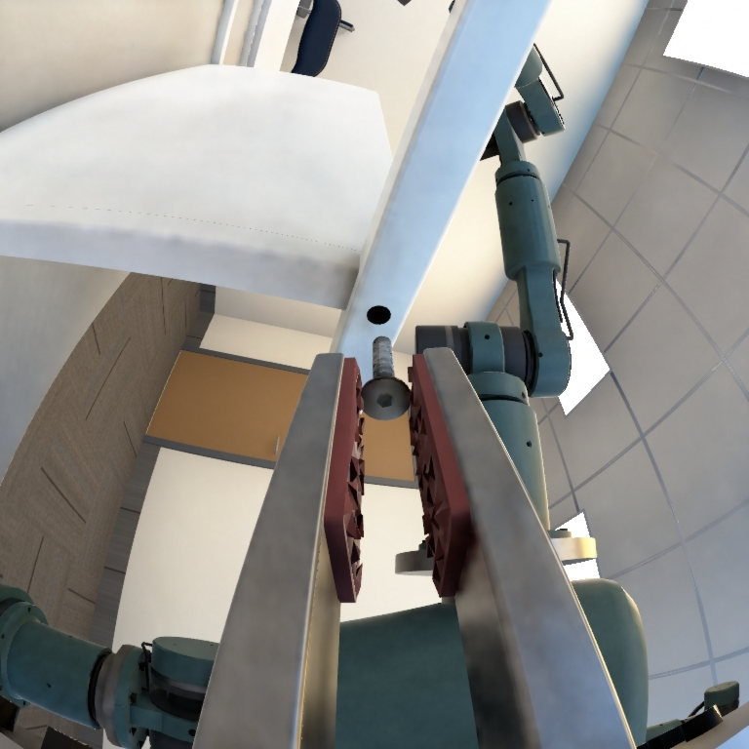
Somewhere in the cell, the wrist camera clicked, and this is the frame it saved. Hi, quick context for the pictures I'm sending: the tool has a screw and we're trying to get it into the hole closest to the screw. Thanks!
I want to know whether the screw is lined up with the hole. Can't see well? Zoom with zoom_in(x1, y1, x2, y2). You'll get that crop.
zoom_in(270, 280, 460, 470)
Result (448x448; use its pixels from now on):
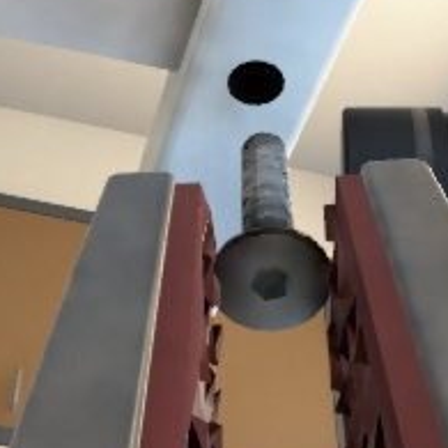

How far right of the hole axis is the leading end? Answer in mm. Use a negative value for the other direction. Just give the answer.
0.6

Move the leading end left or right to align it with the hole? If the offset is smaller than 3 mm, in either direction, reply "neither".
neither

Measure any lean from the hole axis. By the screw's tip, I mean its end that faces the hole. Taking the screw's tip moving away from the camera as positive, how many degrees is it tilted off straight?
18°

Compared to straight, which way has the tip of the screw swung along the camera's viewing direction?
Away from the camera

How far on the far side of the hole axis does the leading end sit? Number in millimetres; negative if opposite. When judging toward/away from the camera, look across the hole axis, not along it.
3.3

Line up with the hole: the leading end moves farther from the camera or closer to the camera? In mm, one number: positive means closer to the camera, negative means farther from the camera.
3.3
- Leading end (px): (263, 150)
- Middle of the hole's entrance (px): (255, 83)
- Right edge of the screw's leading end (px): (286, 149)
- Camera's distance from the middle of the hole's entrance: 10.1 cm
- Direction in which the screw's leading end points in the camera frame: [-0.01, -0.50, 0.87]
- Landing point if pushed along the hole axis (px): (261, 105)
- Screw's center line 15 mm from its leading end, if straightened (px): (267, 257)
